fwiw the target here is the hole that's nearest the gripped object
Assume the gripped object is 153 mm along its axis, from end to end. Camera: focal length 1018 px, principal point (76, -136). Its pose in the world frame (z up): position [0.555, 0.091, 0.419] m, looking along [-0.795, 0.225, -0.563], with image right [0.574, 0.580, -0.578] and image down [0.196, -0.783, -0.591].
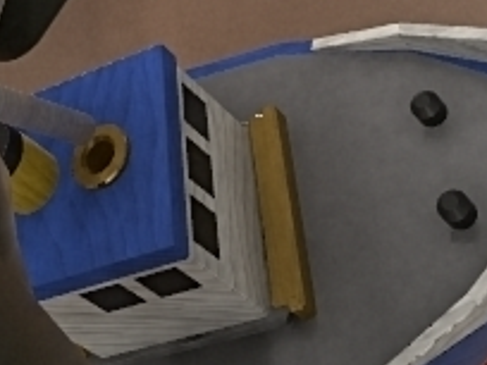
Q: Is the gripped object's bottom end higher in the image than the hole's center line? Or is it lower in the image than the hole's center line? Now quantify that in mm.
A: Higher, 3.1 mm

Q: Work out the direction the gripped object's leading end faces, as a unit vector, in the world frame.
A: [-0.05, 0.24, -0.97]

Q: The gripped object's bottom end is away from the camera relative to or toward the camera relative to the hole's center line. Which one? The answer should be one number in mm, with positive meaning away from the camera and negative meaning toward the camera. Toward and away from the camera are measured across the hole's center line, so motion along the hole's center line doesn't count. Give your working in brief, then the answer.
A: Leading end at (88, 131), hole at (97, 154)
Gap along the axis ≈ 3.2 mm
Pushed straight in, it lands at (95, 136)
Its miss has a component of 12.3 px away from the camera
Scale that way ≈ 2.86 px/mm
Offset = 12.3 / 2.86 = 4.3 mm
Answer: 4.3

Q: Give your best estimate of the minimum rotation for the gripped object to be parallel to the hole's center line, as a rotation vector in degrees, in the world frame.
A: [-14, -3, 0]

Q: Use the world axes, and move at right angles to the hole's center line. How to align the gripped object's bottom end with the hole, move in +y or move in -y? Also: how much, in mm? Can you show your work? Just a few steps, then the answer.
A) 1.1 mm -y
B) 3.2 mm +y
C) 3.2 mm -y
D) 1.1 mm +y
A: Move down in the image ≈ 3.1 mm, along [-0.03, -1.00, 0.00]
Move away from the camera ≈ -4.3 mm, along [-1.00, 0.03, 0.00]
y: 3.1 × -1.0 + -4.3 × 0.03 = -3.2 mm
Answer: C

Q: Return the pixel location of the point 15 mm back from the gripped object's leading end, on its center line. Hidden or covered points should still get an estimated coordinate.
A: (47, 118)

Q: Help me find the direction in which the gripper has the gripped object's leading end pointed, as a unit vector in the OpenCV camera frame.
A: [0.67, 0.38, 0.64]

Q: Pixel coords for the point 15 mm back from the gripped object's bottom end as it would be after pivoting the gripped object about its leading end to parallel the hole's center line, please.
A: (53, 104)

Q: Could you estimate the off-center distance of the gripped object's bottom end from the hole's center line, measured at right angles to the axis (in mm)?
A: 5.3 mm
